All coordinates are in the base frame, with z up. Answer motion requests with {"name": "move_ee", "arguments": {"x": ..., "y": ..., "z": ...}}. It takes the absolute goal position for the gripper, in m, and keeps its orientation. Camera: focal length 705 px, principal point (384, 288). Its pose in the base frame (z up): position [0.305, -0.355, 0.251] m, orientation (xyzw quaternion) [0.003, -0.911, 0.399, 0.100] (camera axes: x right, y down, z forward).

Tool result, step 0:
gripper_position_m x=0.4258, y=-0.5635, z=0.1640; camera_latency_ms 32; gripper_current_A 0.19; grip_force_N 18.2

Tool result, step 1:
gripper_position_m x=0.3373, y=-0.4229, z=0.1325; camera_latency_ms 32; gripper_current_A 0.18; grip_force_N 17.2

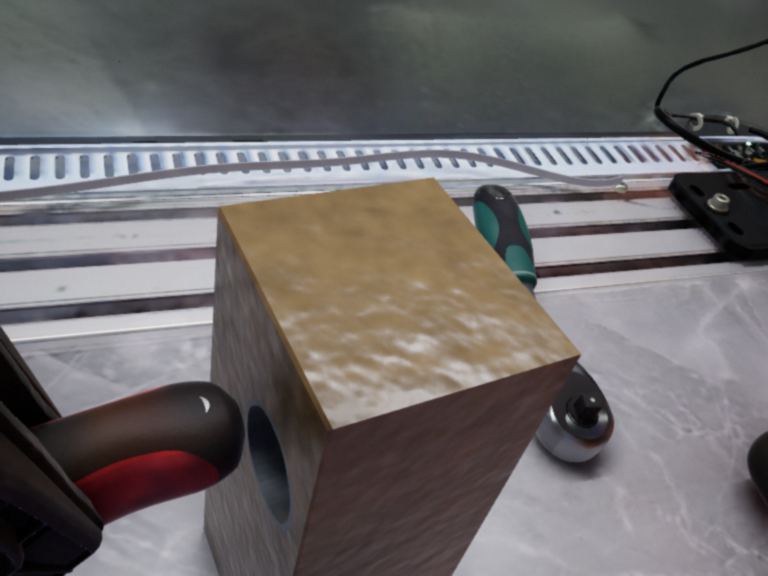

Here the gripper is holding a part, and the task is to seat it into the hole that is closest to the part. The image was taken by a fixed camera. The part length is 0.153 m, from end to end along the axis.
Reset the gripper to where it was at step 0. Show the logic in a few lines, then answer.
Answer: Now at x=0.3373, y=-0.4229, z=0.1325
Move by x=0.0885, y=-0.1406, z=0.0315
x: 0.3373 + 0.0885 = 0.4258
y: -0.4229 - 0.1406 = -0.5635
z: 0.1325 + 0.0315 = 0.1640
Answer: {"name": "move_ee", "arguments": {"x": 0.4258, "y": -0.5635, "z": 0.1640}}
